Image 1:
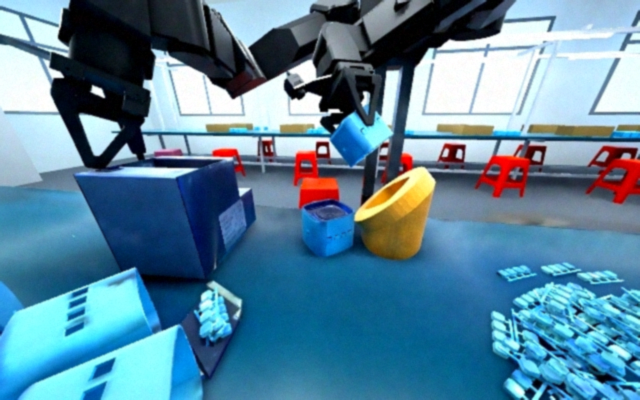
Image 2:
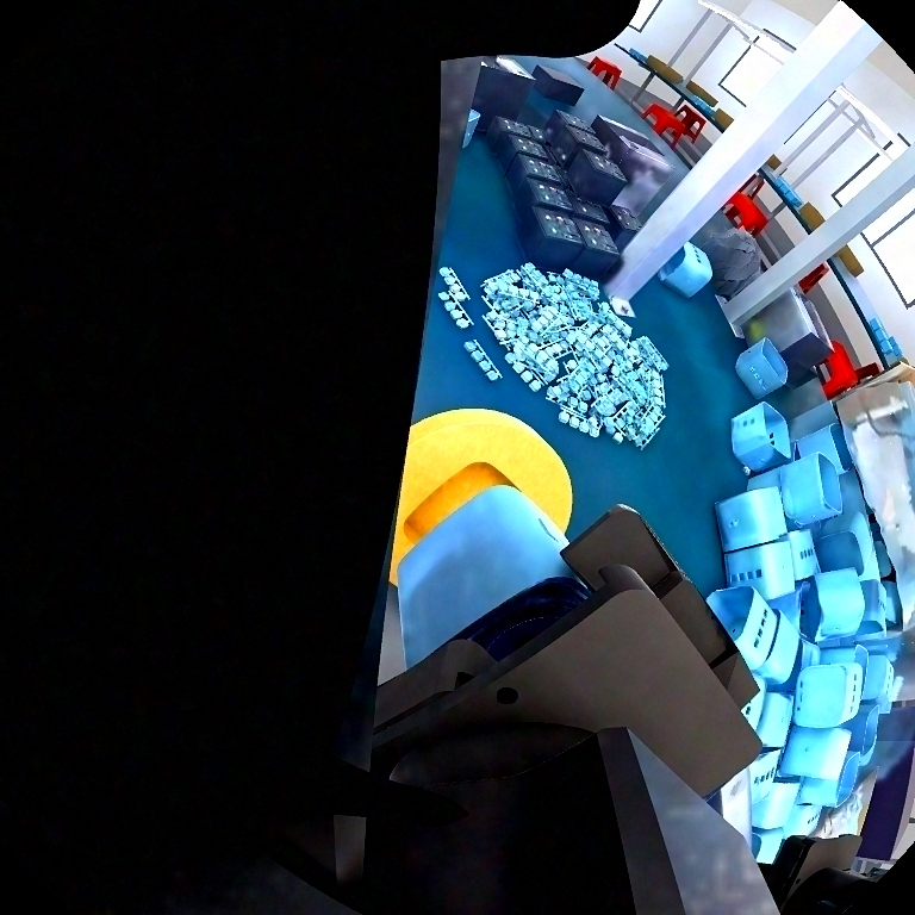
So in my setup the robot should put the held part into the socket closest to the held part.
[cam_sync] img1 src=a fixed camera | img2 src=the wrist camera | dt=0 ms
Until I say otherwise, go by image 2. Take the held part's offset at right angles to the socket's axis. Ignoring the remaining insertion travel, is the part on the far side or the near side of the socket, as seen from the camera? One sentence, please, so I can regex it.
It is on the near side.
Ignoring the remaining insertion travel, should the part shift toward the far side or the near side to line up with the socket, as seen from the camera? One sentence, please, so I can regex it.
It should shift toward the far side.
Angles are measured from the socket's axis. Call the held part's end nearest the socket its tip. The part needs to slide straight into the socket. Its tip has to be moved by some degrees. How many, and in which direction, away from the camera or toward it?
2 degrees, toward the camera.
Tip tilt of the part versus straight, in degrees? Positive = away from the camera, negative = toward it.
+2°
